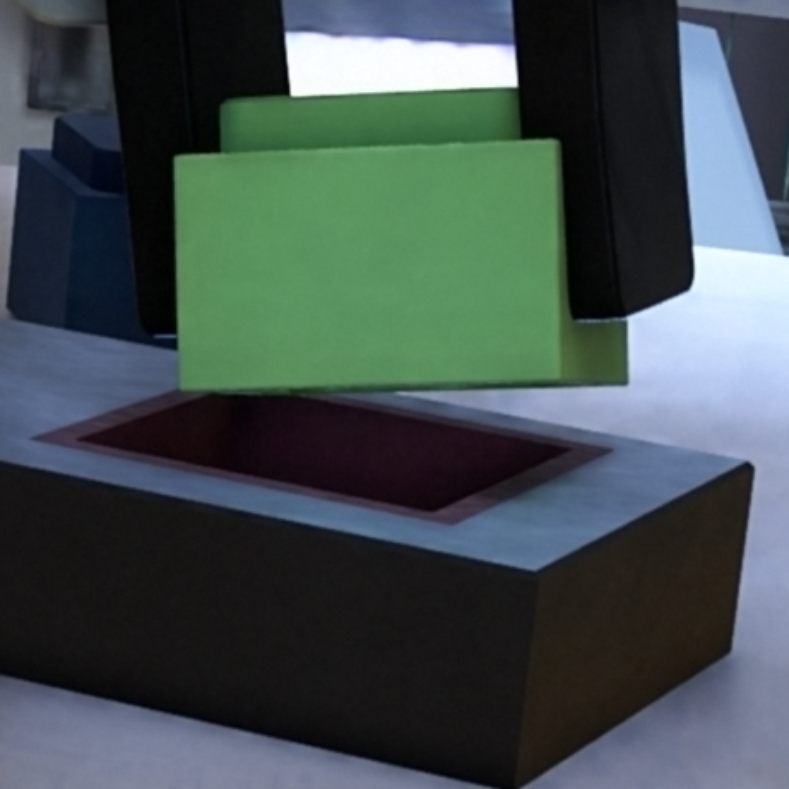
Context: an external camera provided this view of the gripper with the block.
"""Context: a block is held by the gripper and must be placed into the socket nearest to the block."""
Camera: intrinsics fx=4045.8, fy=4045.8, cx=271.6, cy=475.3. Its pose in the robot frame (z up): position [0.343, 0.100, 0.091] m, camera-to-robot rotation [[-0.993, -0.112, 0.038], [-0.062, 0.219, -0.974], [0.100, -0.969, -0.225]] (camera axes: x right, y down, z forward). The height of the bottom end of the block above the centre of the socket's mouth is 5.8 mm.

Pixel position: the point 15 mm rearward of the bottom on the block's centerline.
(407, 210)
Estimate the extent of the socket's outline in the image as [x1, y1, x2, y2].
[72, 383, 574, 513]
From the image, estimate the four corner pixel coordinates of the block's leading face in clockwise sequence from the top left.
(177, 391), (560, 381), (630, 386), (277, 396)
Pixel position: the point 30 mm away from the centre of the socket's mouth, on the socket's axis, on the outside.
(366, 93)
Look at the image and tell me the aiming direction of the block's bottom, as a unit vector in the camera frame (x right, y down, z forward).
[0.02, 1.00, 0.00]
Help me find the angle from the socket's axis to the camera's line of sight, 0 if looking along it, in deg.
78
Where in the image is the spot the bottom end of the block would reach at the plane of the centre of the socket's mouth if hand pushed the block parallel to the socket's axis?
(403, 456)
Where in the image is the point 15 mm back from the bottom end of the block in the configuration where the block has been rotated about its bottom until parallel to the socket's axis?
(430, 213)
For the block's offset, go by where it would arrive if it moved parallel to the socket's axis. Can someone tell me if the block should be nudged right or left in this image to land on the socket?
It should be nudged left.
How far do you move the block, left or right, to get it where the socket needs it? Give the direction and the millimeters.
6.3 mm left
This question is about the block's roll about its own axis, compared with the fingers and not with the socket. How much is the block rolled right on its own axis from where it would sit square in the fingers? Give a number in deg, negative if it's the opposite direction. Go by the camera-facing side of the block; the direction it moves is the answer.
9
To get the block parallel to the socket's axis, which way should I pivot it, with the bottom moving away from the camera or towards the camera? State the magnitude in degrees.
13° away
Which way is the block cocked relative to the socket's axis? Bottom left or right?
Right
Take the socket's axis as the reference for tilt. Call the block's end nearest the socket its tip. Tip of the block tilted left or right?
Right
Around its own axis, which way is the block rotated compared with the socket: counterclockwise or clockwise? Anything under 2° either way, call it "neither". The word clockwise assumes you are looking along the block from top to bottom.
Counterclockwise
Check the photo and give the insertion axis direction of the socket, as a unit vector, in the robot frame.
[0.00, 0.00, -1.00]
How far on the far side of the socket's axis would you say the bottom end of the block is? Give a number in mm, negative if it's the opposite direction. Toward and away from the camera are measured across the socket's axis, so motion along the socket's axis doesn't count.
-1.6
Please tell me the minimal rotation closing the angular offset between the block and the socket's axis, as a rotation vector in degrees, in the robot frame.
[-13, -8, 0]
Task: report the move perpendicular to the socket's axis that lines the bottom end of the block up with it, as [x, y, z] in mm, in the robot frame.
[6.4, -1.5, 0.0]
